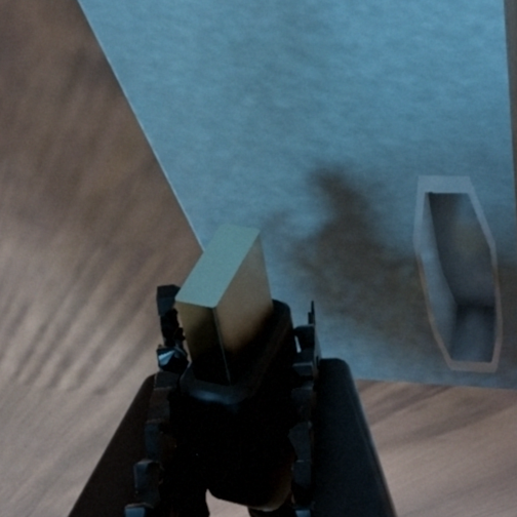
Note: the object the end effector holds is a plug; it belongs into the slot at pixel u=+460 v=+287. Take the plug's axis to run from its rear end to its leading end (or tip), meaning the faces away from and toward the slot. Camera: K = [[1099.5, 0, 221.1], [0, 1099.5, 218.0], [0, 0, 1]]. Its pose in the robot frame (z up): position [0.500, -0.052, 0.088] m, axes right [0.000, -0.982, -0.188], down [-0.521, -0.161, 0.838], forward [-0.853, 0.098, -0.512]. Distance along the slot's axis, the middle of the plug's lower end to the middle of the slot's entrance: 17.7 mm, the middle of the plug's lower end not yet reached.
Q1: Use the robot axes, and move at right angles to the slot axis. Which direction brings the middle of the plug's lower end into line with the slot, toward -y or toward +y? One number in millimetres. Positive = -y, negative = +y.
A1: 22.0

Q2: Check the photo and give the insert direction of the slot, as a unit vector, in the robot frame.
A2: [0.00, 0.00, -1.00]

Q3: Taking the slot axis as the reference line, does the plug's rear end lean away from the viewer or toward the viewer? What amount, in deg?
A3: 15° toward

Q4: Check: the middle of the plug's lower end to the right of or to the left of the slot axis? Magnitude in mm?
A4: 21.5 mm left

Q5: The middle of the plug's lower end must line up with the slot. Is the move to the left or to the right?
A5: Right

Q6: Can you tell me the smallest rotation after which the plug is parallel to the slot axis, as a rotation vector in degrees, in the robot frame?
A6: [13, -14, 0]

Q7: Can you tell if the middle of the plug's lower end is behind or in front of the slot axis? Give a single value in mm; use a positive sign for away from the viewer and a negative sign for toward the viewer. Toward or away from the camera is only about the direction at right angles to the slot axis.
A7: -8.8

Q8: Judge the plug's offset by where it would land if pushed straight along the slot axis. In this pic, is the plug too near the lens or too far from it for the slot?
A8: Too near

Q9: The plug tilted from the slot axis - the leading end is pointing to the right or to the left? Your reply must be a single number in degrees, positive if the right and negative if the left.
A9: 12

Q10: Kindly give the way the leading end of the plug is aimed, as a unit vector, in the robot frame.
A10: [-0.25, -0.22, -0.94]

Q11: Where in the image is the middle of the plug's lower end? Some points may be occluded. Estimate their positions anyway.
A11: (274, 356)

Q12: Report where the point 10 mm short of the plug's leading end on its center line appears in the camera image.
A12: (241, 420)

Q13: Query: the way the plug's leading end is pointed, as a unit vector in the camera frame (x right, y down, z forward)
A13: [0.39, -0.63, 0.67]

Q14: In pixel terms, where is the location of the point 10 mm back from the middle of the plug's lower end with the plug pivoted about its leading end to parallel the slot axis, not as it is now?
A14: (259, 436)

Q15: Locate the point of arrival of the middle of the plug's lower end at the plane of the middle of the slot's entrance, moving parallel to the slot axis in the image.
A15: (297, 230)

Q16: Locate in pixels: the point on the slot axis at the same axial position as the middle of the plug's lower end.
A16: (449, 413)

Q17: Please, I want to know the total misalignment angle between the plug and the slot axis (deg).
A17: 19
